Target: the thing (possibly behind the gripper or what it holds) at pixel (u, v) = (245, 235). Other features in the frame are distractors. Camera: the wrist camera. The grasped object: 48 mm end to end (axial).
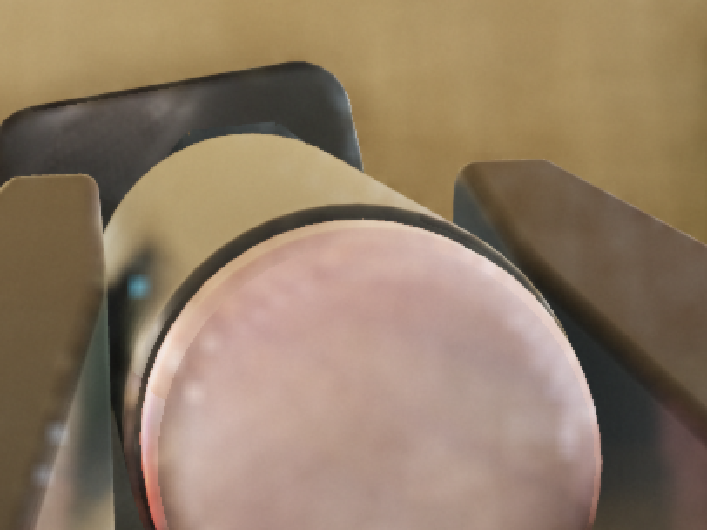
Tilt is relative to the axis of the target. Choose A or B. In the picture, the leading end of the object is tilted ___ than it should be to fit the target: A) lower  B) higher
B
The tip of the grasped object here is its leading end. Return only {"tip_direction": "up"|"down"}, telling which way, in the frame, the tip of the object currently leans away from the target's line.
{"tip_direction": "up"}
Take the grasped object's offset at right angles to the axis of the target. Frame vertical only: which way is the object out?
Toward the bottom
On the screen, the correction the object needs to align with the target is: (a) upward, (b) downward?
(a) upward
